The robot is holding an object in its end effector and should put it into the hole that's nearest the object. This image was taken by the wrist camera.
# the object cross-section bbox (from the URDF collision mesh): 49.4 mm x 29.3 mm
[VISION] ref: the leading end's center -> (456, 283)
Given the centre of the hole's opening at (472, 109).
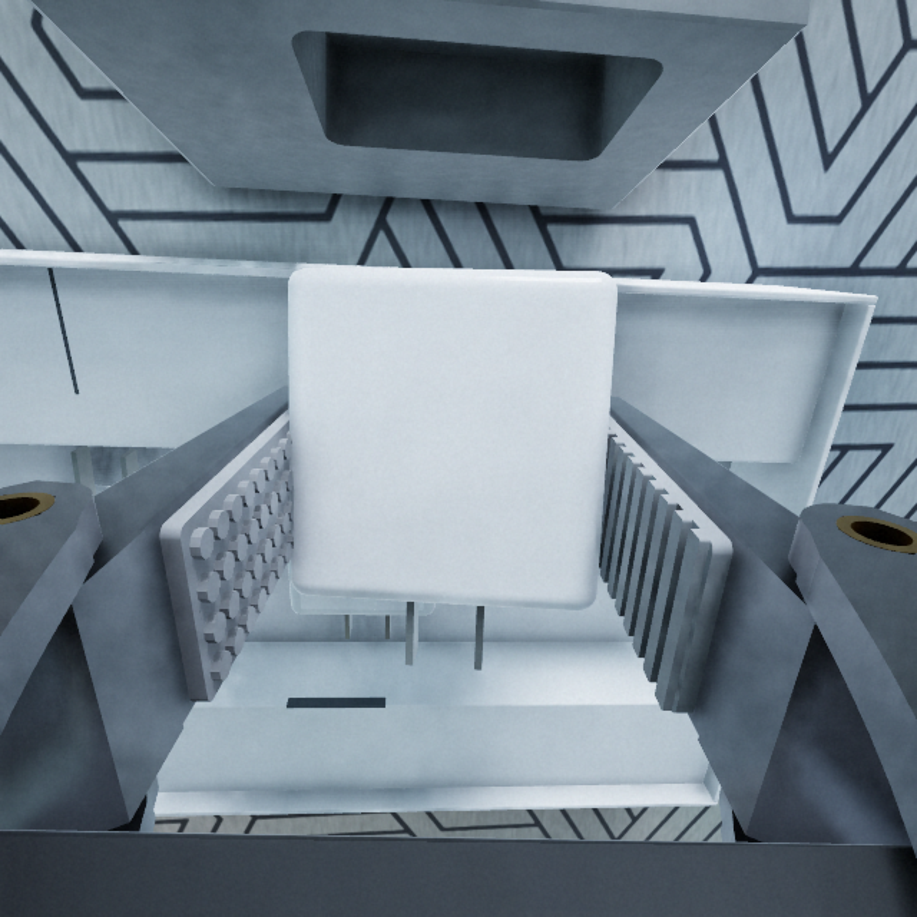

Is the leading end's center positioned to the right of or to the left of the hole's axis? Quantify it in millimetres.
1.8 mm left
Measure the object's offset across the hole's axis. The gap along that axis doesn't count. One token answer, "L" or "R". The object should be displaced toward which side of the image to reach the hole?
R
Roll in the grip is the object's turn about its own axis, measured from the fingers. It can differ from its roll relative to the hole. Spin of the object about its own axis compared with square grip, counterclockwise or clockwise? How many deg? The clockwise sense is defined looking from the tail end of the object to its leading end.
4.7° counterclockwise
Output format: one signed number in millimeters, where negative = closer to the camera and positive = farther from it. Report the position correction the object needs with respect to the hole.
4.5
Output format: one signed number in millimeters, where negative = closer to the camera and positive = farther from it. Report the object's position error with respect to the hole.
-4.5
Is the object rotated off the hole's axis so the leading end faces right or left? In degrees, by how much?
0.0°
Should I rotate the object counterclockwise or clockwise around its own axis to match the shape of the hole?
Clockwise
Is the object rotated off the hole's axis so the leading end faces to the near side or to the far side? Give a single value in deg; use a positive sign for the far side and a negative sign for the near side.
-0.5
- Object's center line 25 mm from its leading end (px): (451, 429)
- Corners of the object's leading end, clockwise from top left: (286, 261), (618, 267), (585, 300), (341, 295)
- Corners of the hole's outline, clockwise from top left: (285, 28), (672, 60), (594, 162), (328, 144)
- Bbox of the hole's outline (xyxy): [285, 28, 672, 162]
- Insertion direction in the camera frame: [0.03, -0.99, -0.12]
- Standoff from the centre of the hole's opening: 30.0 mm
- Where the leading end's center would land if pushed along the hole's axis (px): (462, 94)
